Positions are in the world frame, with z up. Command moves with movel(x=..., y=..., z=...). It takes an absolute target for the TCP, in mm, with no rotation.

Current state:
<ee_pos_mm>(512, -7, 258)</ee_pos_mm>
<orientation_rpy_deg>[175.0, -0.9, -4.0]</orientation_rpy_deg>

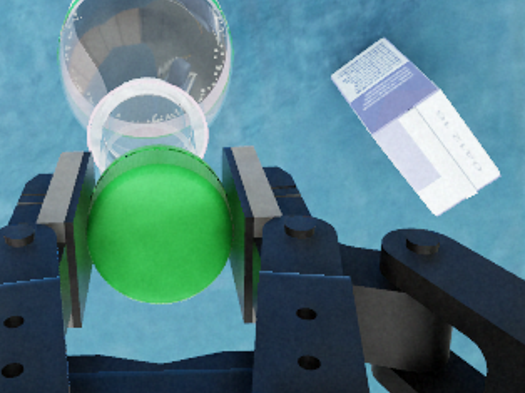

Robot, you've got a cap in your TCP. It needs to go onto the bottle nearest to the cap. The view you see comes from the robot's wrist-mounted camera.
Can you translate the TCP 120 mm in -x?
movel(x=392, y=-7, z=258)
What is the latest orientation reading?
[175.0, -0.9, -4.0]
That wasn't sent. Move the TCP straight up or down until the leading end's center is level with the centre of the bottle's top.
movel(x=512, y=-7, z=237)
